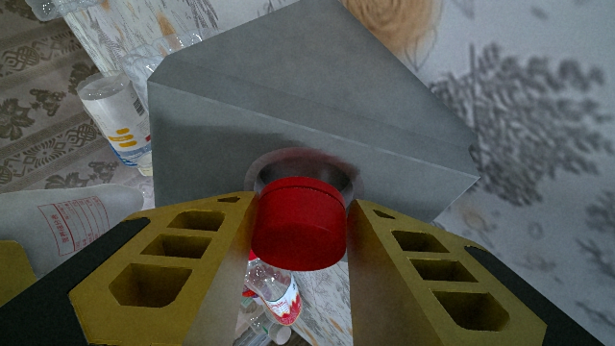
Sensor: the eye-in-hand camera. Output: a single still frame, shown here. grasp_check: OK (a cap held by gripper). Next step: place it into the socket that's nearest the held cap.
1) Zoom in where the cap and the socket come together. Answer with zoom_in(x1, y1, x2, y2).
zoom_in(190, 80, 390, 280)
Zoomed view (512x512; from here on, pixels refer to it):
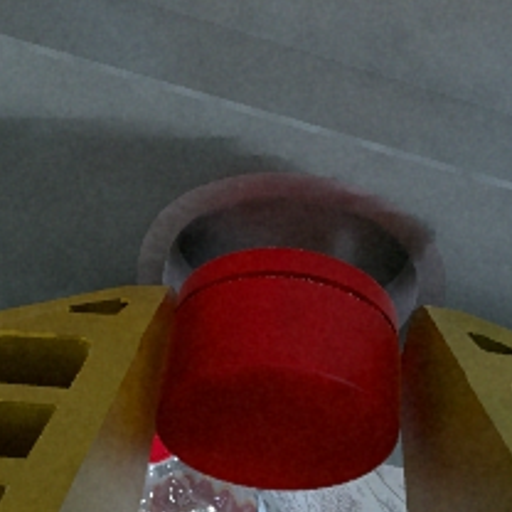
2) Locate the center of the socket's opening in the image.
(288, 289)
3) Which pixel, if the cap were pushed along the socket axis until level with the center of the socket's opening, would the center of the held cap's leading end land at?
(287, 289)
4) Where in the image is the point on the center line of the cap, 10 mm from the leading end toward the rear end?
(278, 388)
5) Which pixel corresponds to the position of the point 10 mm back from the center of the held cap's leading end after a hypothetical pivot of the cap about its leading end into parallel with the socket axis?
(278, 387)
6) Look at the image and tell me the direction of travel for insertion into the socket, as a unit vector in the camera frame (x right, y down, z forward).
[0.05, -0.72, 0.69]
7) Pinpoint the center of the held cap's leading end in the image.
(284, 322)
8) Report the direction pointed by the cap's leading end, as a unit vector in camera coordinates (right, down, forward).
[0.06, -0.73, 0.68]
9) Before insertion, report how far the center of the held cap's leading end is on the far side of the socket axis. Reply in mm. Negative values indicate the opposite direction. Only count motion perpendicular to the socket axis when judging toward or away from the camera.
0
